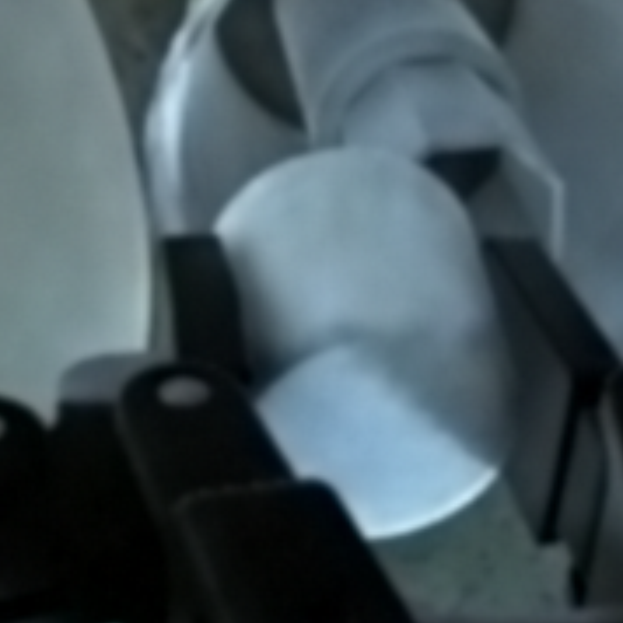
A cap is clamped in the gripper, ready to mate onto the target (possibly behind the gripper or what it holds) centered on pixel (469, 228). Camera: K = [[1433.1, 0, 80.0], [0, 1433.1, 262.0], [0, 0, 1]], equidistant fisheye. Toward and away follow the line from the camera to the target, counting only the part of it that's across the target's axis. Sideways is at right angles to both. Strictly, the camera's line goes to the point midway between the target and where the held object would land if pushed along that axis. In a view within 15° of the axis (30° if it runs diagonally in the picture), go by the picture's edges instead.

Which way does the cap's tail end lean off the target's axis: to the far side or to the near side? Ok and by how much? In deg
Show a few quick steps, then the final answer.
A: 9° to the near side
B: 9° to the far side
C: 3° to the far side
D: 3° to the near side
If it were straight, the cap would be seen about 27° from end-on
It's seen about 36° from end-on
Its tail end leans 36 - 27 = 9° to the far side, so its leading end points to the near side
So: B
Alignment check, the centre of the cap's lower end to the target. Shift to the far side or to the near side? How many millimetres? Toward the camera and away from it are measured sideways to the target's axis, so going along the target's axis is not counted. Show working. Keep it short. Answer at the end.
Leading end at [338, 257], target at [469, 228]
Gap along the axis ≈ 14.6 mm
Pushed straight on, it lands at [324, 210]
Its miss has a component of 70.7 px to the near side
Scale that way ≈ 6.54 px/mm
Offset = 70.7 / 6.54 = 10.8 mm
So: 10.8 mm to the far side
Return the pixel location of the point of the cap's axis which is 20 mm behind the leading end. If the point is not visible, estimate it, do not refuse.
[360, 357]
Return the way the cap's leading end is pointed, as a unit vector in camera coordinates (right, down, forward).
[0.02, -0.58, 0.81]
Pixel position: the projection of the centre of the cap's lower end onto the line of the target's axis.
[493, 275]
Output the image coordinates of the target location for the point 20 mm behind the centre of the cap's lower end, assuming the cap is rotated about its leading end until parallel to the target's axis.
[360, 334]
